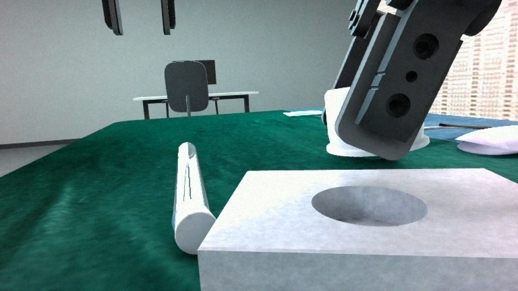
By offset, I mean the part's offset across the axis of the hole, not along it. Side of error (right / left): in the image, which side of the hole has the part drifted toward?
Right
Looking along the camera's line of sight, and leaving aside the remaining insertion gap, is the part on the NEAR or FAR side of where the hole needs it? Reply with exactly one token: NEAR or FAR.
FAR
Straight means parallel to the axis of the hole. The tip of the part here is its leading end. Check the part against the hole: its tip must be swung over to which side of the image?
Left
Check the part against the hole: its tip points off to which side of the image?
Right
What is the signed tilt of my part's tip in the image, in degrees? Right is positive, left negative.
6°
